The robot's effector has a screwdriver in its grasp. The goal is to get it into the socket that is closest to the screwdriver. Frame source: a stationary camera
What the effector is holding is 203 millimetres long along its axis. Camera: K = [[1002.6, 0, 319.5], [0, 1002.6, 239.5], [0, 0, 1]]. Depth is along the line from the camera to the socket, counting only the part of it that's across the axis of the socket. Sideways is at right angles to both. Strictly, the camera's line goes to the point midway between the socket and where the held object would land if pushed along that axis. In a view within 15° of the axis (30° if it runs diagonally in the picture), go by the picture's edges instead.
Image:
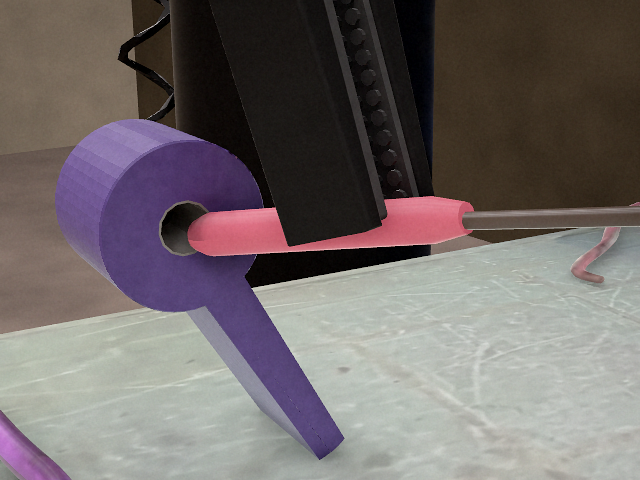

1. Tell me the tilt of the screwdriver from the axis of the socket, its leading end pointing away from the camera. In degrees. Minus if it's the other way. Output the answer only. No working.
-10
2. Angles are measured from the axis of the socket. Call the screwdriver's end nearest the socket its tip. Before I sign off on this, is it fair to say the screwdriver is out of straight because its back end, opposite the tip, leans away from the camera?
Yes
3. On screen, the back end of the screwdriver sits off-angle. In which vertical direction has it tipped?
Up
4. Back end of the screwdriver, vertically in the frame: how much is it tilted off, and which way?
22°, up
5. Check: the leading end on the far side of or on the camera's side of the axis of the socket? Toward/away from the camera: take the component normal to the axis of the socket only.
far side
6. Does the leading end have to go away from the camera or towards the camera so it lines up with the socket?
towards
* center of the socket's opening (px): [186, 228]
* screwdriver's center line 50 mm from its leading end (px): [368, 225]
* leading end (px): [198, 235]
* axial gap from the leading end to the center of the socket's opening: 1 mm
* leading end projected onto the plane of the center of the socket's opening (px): [196, 233]
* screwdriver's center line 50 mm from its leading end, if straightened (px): [302, 296]
